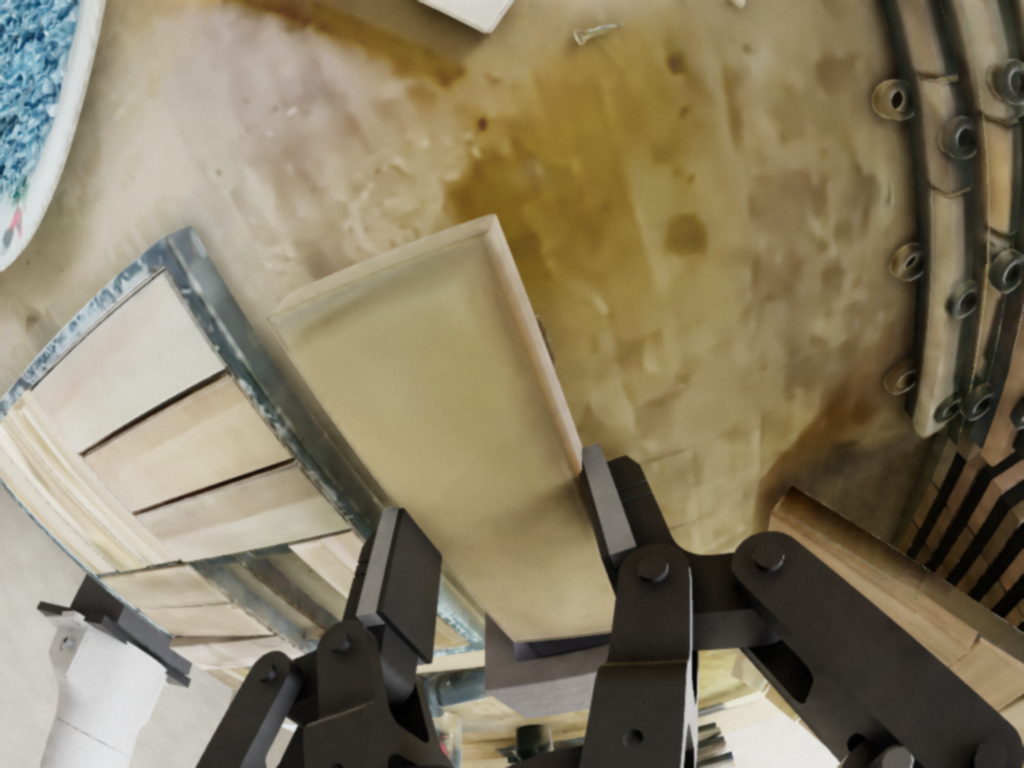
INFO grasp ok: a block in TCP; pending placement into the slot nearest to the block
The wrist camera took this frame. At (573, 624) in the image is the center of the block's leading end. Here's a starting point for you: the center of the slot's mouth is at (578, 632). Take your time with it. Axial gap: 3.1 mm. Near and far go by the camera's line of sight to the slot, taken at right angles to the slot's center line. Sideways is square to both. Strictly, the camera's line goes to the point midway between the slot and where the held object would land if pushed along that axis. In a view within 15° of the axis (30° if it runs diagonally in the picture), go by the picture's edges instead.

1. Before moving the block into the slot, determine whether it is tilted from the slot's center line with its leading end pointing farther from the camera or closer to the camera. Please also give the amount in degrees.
1° farther

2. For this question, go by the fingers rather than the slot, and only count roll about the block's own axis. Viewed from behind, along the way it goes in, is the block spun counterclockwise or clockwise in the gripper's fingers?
clockwise

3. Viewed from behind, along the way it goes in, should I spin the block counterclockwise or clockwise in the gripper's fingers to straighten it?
counterclockwise

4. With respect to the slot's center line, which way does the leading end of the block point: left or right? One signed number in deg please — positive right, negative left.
-1

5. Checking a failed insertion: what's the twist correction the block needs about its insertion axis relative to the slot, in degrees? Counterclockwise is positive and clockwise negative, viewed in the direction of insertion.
6°

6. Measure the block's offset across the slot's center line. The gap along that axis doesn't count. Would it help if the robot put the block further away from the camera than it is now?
No

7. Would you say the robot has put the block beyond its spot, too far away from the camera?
Yes

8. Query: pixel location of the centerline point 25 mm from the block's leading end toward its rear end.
(556, 595)

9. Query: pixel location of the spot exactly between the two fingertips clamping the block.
(501, 515)

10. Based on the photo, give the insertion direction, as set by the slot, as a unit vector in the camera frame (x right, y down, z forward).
[0.35, 0.77, 0.54]

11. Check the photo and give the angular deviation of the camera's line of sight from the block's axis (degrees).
27

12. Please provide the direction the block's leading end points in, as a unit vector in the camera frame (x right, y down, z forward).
[0.33, 0.77, 0.54]

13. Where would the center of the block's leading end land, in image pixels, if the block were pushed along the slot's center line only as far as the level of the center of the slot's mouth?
(575, 627)

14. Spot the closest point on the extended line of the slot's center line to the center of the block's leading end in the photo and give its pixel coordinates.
(576, 629)
